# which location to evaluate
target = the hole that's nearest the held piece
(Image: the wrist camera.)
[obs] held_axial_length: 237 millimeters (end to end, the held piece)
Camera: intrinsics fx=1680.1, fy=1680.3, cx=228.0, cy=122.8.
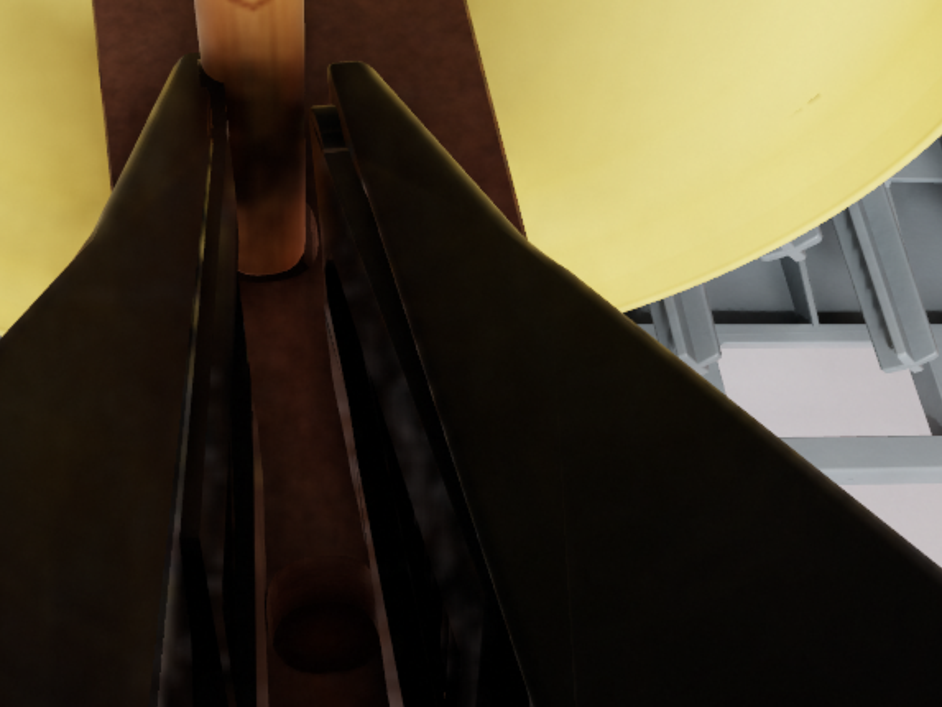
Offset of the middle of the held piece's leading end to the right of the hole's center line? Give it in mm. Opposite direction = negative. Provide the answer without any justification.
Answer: -0.3
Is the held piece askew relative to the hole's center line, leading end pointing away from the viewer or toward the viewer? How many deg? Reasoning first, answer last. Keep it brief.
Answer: Leading end at (263, 243)
20 mm back along its center line: (256, 116)
If it were straight, that would be at (251, 117)
The difference has a component of 0.1 px away from the viewer
At about 11.07 px/mm, that's 0.1 / 11.07 = 0.0 mm
Its tail end leans asin(0.0 / 20) = 0° that way
Answer: 0 degrees
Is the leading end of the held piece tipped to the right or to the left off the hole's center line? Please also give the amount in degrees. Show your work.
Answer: Leading end at (263, 243)
20 mm back along its center line: (256, 116)
If it were straight, that would be at (251, 117)
The difference has a component of 4.2 px to the right
At about 13.21 px/mm, that's 4.2 / 13.21 = 0.3 mm
Its tail end leans asin(0.3 / 20) = 1° that way, so its leading end points to the left
Answer: 1 degree left
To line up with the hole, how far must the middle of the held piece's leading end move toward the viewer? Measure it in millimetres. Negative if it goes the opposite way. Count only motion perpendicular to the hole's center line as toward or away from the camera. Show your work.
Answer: Leading end at (263, 243), hole at (266, 236)
Gap along the axis ≈ 3.1 mm
Pushed straight in, it lands at (265, 261)
Its miss has a component of 24.8 px toward the viewer
Scale that way ≈ 10.05 px/mm
Offset = 24.8 / 10.05 = 2.5 mm
Answer: -2.5
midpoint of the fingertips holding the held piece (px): (258, 129)
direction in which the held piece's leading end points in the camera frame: [0.05, 0.54, 0.84]
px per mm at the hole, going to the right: 11.4
